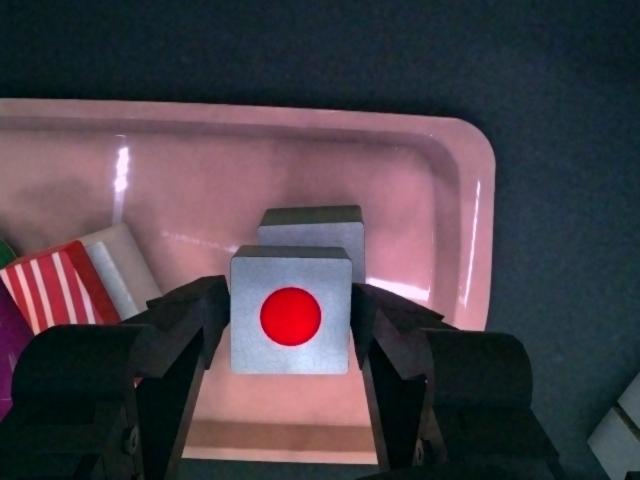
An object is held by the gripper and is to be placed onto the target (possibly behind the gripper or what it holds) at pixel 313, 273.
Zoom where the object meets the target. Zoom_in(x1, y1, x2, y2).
zoom_in(160, 140, 450, 430)
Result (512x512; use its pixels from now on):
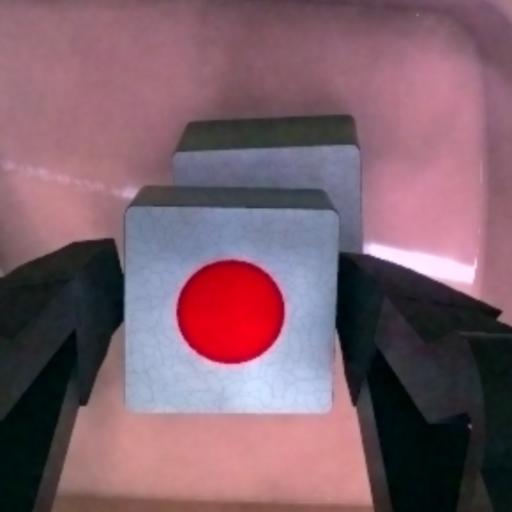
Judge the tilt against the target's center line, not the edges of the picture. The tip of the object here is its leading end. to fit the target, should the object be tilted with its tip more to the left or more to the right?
right
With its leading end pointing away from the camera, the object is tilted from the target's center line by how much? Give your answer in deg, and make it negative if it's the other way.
12
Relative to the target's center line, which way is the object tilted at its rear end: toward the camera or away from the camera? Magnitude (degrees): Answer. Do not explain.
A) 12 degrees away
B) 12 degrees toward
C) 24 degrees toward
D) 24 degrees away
B
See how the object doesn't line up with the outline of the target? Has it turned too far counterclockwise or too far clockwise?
clockwise
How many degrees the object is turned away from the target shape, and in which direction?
5° clockwise
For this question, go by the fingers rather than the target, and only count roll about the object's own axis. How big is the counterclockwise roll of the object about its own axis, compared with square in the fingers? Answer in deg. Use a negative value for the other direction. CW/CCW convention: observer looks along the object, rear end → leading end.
0
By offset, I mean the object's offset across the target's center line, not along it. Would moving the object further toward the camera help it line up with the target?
Yes
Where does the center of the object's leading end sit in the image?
[231, 279]
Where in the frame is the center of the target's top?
[270, 236]
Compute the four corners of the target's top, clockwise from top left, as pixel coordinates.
[168, 151], [361, 143], [365, 316], [186, 322]
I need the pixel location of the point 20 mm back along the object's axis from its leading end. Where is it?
[230, 310]
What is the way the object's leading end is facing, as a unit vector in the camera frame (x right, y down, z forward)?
[-0.05, -0.15, 0.99]
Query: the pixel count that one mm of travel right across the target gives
5.0
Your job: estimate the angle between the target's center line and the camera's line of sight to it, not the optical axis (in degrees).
24 degrees
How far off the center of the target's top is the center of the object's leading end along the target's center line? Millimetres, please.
5 mm
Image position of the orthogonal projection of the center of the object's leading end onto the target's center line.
[269, 247]
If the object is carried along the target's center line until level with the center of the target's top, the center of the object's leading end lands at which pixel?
[234, 267]
